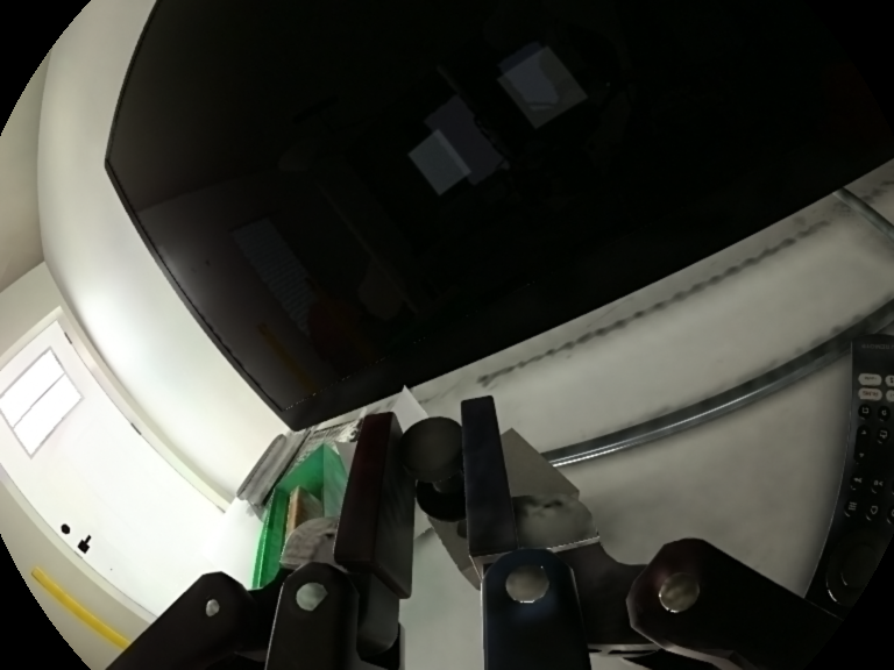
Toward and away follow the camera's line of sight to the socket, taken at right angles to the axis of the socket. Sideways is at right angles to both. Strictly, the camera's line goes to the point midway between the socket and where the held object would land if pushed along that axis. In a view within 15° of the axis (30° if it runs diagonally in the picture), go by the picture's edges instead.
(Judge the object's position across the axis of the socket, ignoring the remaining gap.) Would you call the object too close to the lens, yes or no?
Yes
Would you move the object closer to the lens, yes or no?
No
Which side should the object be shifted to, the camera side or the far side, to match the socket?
The far side, 9.6 mm.
